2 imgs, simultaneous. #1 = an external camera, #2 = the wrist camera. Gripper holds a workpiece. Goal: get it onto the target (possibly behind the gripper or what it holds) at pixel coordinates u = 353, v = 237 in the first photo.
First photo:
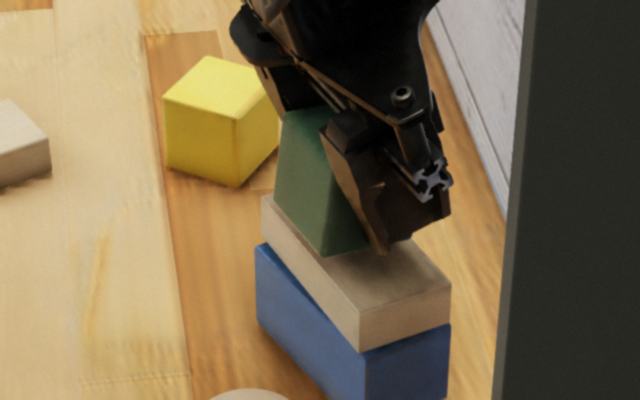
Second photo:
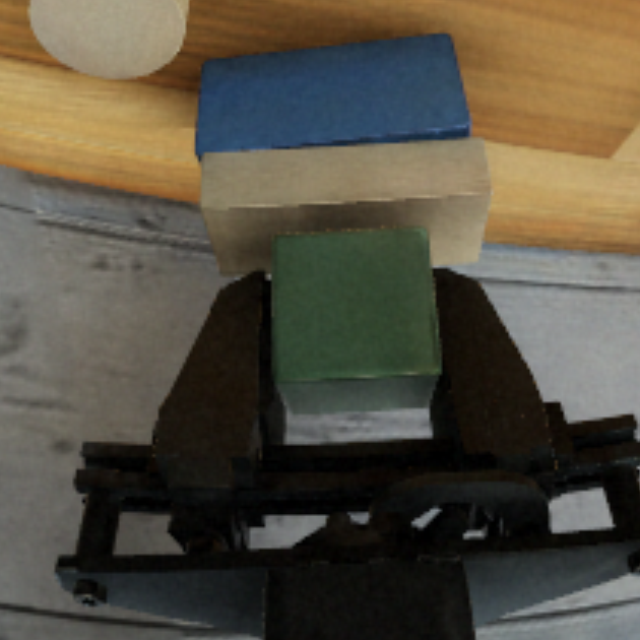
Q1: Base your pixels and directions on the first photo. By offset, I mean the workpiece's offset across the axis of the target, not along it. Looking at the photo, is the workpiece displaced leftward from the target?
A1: Yes

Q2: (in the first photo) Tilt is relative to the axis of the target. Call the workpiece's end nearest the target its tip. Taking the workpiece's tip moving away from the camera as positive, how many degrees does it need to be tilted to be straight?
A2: 3°

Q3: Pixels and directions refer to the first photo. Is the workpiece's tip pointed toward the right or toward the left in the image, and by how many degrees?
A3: Toward the left, 6°

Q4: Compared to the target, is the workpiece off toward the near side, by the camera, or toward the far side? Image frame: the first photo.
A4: Toward the near side, 1.6 mm.

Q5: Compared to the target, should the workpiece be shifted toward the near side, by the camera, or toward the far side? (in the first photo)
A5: Toward the far side, 1.6 mm.
